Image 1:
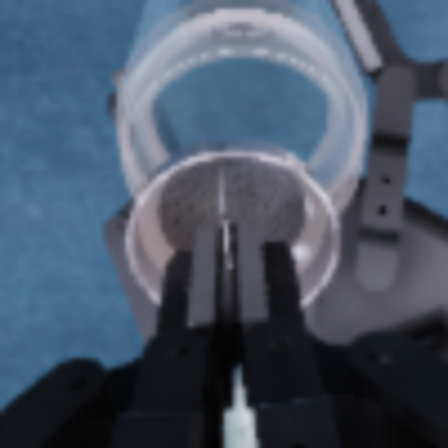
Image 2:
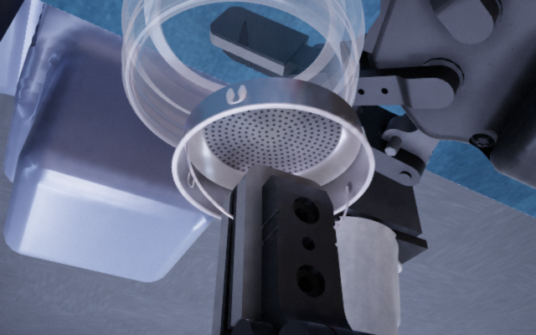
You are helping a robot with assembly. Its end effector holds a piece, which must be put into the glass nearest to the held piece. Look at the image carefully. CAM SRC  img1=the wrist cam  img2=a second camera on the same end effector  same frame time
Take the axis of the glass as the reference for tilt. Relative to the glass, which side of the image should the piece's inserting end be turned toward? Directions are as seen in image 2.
Right

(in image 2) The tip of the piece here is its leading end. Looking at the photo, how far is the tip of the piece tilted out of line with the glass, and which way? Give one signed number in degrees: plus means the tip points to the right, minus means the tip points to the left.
-2°

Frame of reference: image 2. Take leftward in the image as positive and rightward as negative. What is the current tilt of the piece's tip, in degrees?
2°

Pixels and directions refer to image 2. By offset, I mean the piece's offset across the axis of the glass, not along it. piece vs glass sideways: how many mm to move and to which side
9.1 mm, left

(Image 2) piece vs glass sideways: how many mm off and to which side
9.1 mm, right

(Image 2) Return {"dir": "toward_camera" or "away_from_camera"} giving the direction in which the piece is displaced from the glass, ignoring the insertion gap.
{"dir": "away_from_camera"}

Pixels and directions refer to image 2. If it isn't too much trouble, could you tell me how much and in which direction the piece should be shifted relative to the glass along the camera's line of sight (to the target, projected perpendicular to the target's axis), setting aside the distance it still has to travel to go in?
8.3 mm toward the camera

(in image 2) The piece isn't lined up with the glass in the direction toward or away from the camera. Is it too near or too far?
Too far
